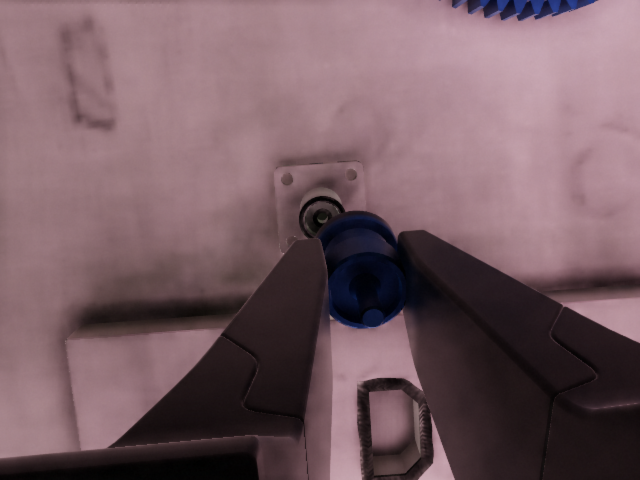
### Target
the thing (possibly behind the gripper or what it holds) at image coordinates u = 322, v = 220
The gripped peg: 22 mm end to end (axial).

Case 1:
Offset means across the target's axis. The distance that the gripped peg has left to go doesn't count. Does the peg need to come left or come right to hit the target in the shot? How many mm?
Left, 5.2 mm

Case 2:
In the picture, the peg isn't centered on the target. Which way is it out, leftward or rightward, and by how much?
Rightward, 5.2 mm

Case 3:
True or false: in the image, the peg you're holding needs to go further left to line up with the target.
True

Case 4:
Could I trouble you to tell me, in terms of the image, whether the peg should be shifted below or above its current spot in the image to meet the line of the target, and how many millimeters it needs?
Above, 4.0 mm

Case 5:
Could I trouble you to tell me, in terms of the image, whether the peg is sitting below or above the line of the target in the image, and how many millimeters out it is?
Below, 4.0 mm

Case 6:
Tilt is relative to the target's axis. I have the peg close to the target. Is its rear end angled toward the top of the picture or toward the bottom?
Bottom

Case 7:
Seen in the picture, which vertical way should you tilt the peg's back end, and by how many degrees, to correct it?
Up, 15°

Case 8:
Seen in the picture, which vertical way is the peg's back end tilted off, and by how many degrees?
Down, 15°

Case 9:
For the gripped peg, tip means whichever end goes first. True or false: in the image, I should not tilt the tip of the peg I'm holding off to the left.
True
